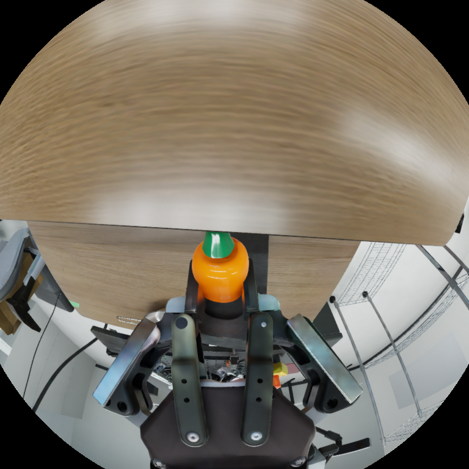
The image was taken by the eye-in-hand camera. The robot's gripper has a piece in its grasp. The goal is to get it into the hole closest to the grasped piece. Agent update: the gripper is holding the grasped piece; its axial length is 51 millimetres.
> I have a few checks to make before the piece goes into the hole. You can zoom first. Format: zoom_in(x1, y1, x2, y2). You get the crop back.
zoom_in(140, 210, 300, 370)
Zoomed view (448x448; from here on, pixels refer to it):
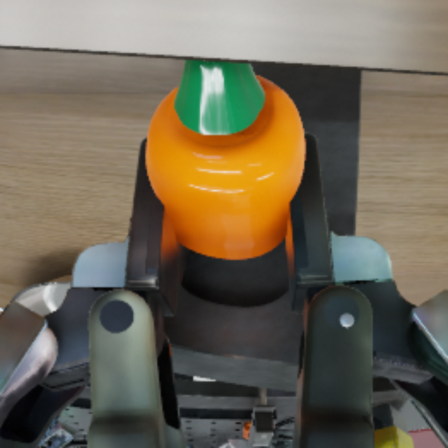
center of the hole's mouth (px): (238, 254)
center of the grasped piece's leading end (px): (230, 204)
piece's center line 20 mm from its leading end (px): (224, 157)
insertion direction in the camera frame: [0.04, 0.84, 0.55]
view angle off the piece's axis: 30.5°
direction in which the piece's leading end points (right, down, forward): [0.01, 0.71, 0.70]
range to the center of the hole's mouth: 14.9 cm
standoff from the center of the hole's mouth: 24.8 mm
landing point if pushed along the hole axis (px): (237, 262)
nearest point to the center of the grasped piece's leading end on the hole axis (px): (231, 196)

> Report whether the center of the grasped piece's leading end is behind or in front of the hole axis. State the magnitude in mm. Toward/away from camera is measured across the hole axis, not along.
2.8 mm in front

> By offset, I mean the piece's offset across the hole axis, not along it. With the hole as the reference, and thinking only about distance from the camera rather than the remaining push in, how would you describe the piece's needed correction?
Further from the camera

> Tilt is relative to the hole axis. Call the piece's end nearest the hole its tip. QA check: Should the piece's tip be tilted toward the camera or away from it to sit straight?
The tip should be tilted 11.7° toward the camera.

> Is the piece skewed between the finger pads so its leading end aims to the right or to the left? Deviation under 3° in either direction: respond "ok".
ok
